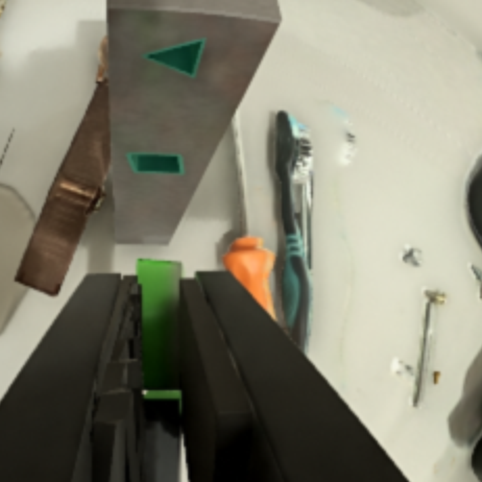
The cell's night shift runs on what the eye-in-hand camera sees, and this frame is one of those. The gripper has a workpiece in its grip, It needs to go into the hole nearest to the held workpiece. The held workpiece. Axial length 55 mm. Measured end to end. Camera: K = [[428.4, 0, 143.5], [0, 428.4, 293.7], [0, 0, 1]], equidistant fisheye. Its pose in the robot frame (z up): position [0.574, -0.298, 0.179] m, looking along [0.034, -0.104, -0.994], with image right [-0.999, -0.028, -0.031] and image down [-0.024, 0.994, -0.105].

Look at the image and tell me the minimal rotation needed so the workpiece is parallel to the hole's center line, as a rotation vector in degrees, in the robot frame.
[-7, 0, 0]
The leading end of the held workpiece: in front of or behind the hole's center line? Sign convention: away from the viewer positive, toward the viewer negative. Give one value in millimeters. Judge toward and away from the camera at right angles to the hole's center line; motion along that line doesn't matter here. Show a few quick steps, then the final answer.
Leading end at (161, 262), hole at (157, 163)
Gap along the axis ≈ 24.2 mm
Pushed straight in, it lands at (160, 151)
Its miss has a component of 12.6 px toward the viewer
Scale that way ≈ 1.82 px/mm
Offset = 12.6 / 1.82 = 6.9 mm
So: -6.9
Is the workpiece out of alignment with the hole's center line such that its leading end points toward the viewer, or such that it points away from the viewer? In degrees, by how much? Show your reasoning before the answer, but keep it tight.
If it were straight, the workpiece would be seen about 80° from end-on
It's seen about 73° from end-on
Its rear end leans 80 - 73 = 7° toward the viewer, so its leading end points away from the viewer
So: 7° away
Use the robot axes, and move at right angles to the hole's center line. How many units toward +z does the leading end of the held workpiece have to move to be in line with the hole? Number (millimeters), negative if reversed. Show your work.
Move to the right ≈ -0.8 mm, along [-1.00, -0.03, 0.01]
Move away from the viewer ≈ 6.9 mm, along [-0.01, 0.00, -1.00]
z: -0.8 × 0.01 + 6.9 × -1.0 = -6.9 mm
So: -6.9
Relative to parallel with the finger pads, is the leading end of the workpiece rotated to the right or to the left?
right
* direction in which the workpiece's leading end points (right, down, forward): [0.01, -0.98, 0.22]
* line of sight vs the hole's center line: 67°
